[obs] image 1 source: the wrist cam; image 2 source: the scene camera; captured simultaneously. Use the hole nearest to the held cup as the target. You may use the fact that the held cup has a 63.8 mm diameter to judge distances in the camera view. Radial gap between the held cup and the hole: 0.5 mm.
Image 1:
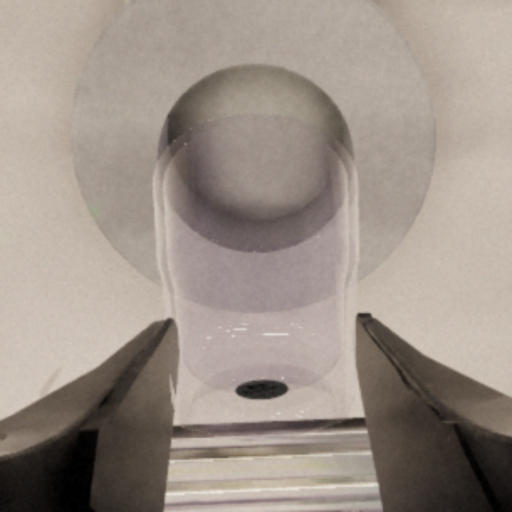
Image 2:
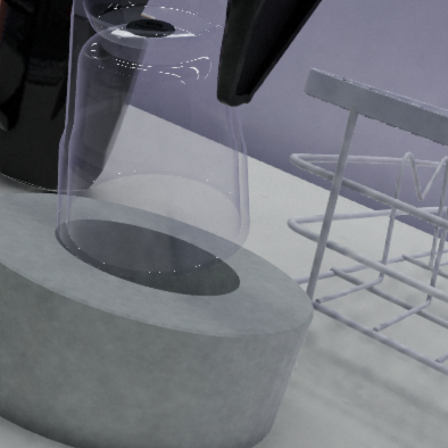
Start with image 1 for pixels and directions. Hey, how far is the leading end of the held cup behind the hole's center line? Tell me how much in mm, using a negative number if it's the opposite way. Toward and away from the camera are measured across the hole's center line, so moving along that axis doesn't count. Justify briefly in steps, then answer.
Image 1: leading end at (256, 192), hole at (256, 167)
Image 2: leading end at (155, 219), hole at (150, 255)
Let g be the gap along the axis, d the offset away from image 1's camera, and s the offset to the right in image 1
s ≈ -0.1 mm
In image 1 it looks 7.7 mm out along the axis: 0.37 g + 0.93 d = 7.7
In image 2 it looks 12.1 mm out along the axis: 0.96 g - 0.24 d - 0.17 s = 12.1
Solving: g = 13.3 mm, d = 3.0 mm
So: 3.0
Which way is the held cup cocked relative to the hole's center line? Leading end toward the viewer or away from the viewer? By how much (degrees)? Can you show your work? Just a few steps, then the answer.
If it were straight, the held cup would be seen about 24° from end-on
It's seen about 49° from end-on
Its tail end leans 49 - 24 = 25° away from the viewer, so its leading end points toward the viewer
So: Toward, 25°
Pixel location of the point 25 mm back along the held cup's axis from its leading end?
(258, 258)
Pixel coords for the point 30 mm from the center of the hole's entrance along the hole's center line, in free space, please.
(257, 207)
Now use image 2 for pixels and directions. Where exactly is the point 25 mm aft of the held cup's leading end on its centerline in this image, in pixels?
(154, 153)
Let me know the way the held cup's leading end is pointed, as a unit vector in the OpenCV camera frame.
[-0.10, 0.78, 0.62]
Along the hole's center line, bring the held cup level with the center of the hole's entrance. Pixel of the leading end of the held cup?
(144, 255)
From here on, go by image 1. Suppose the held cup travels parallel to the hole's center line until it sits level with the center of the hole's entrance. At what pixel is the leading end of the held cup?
(256, 176)
